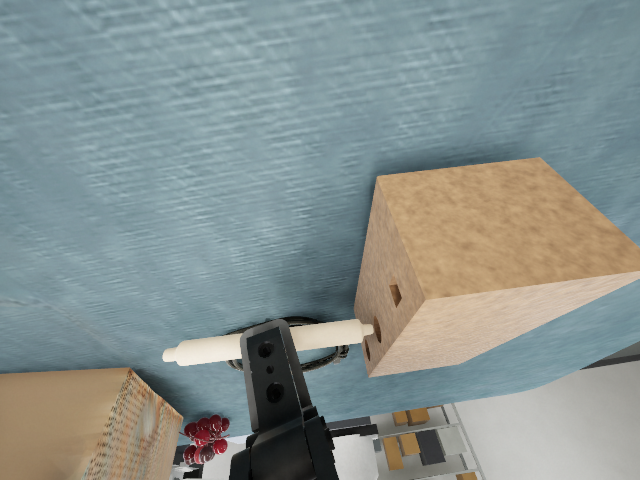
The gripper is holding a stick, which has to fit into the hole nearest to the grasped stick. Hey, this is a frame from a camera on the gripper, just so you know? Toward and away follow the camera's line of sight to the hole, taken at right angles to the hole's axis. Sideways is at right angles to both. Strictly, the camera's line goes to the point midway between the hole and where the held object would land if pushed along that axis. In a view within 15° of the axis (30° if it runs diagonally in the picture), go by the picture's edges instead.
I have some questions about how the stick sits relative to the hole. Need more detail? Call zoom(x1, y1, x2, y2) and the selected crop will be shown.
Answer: zoom(300, 280, 410, 390)
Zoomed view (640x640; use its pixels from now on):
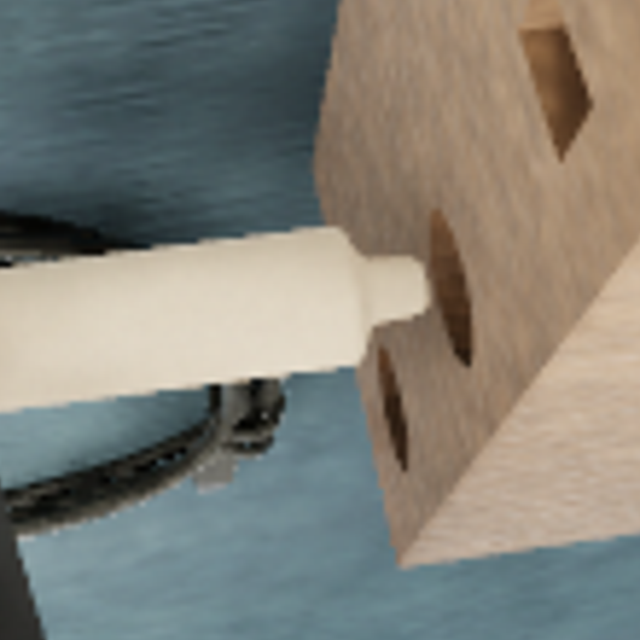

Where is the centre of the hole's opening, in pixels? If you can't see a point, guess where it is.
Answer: (450, 285)

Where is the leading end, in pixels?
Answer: (424, 284)

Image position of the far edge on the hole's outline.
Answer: (435, 287)

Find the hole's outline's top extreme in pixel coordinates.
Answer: (434, 206)

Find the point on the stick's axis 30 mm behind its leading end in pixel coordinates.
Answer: (68, 329)

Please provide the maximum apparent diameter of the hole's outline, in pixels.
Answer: 165 px

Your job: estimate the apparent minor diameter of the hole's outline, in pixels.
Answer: 32 px

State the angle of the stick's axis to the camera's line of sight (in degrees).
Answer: 78°

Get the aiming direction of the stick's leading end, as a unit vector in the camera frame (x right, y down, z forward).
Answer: [0.99, -0.11, 0.04]

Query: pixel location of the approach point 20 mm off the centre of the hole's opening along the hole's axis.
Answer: (211, 319)

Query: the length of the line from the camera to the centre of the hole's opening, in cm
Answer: 12.9 cm

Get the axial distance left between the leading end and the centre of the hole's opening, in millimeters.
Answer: 1.8 mm

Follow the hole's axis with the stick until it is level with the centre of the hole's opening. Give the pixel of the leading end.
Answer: (445, 281)

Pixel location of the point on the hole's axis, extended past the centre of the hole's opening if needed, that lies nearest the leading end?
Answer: (428, 288)

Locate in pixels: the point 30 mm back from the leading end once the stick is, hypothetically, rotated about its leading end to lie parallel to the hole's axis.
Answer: (68, 334)
